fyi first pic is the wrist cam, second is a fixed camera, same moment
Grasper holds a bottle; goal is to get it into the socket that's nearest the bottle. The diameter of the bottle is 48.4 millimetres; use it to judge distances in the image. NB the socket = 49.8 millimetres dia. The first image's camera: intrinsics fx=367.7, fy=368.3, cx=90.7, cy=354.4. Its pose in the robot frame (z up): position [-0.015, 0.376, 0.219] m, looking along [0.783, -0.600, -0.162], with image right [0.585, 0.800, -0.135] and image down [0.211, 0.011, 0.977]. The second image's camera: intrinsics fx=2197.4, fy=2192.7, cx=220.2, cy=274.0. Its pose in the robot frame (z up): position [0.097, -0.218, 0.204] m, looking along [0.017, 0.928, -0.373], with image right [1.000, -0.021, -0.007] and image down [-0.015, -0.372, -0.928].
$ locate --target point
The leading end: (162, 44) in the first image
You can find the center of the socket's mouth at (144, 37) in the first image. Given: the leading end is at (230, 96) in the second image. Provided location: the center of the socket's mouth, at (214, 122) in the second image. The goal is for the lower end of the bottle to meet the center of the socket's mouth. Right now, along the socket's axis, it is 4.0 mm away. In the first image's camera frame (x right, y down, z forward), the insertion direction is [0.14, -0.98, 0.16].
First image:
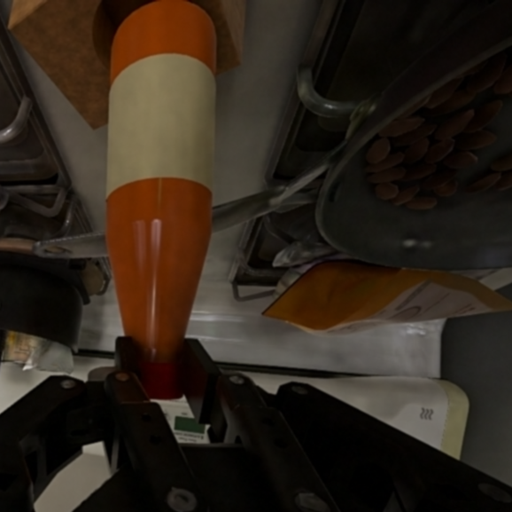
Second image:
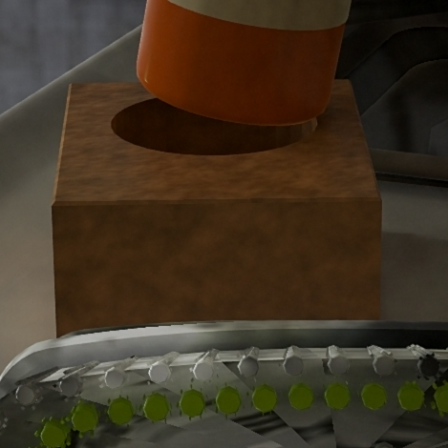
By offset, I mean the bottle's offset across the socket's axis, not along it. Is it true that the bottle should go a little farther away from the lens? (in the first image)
Yes
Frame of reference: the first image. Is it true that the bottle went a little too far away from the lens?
No
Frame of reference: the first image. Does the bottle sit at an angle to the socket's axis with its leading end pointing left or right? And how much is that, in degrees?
6 degrees left
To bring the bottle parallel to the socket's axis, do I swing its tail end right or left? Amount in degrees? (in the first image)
6 degrees left
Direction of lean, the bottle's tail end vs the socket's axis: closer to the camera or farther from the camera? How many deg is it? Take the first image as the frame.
9 degrees farther
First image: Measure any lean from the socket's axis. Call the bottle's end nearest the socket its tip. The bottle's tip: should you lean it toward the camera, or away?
away
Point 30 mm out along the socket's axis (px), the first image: (136, 92)
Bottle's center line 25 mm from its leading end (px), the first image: (161, 96)
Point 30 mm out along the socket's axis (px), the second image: (212, 1)
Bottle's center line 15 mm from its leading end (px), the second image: (241, 38)
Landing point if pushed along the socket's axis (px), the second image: (230, 111)
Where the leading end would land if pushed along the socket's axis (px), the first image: (163, 37)
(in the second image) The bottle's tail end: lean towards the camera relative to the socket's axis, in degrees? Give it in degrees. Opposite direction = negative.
0
